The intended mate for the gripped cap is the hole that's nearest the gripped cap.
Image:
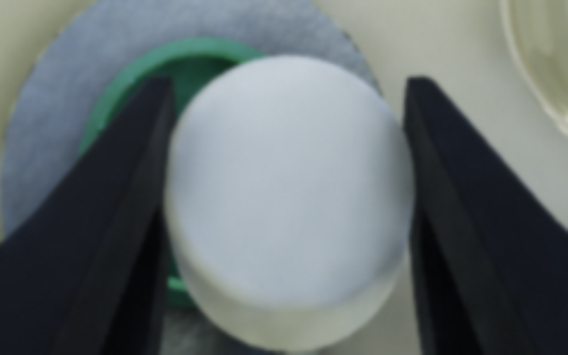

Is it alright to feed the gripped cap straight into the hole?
No. Swing the gripped cap's tail end 9° right and 25° down in the image, pivoting on its leading end. Shift the gripped cap 10.1 mm left and 5.5 mm up in the image. Then push it straight in.
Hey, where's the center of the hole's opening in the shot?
(203, 165)
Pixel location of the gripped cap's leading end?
(288, 215)
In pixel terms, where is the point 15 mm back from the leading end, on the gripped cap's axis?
(287, 166)
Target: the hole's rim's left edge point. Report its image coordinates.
(90, 165)
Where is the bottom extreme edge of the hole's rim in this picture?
(200, 291)
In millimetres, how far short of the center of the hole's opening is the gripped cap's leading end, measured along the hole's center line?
Can't tell exactly from nearly end-on: about 8 to 23 mm. A side view would settle it.
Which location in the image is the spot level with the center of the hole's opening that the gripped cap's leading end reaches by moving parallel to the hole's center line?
(270, 205)
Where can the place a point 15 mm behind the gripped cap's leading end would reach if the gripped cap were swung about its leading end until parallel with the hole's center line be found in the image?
(310, 228)
